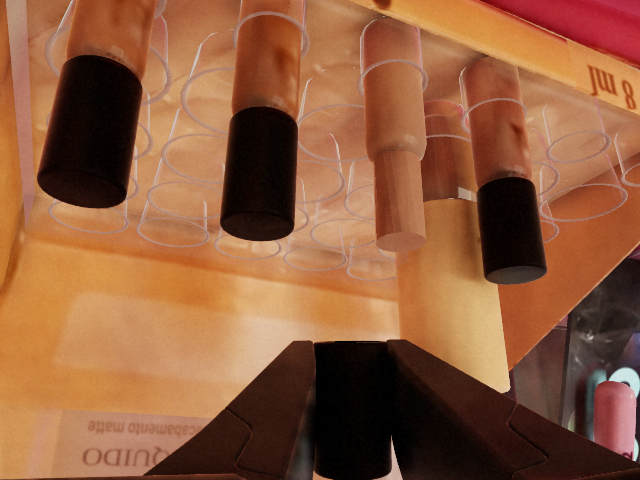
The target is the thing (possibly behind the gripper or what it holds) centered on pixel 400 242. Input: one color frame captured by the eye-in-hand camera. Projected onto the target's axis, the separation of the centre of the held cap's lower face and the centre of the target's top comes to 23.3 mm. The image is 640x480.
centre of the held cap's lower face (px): (350, 341)
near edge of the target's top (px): (401, 232)
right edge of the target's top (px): (426, 241)
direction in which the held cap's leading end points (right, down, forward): [-0.01, -0.99, 0.16]
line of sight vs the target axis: 67 degrees
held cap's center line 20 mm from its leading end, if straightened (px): (351, 452)
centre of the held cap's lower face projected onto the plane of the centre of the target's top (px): (349, 232)
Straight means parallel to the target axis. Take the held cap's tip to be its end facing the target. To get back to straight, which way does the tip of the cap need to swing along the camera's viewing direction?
Away from the camera
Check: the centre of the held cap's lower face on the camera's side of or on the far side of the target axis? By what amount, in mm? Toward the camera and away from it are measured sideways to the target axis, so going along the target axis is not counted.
camera's side, 6 mm
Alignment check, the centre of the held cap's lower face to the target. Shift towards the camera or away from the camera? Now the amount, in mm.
away, 6 mm
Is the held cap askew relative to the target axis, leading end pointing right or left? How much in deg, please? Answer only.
0 degrees
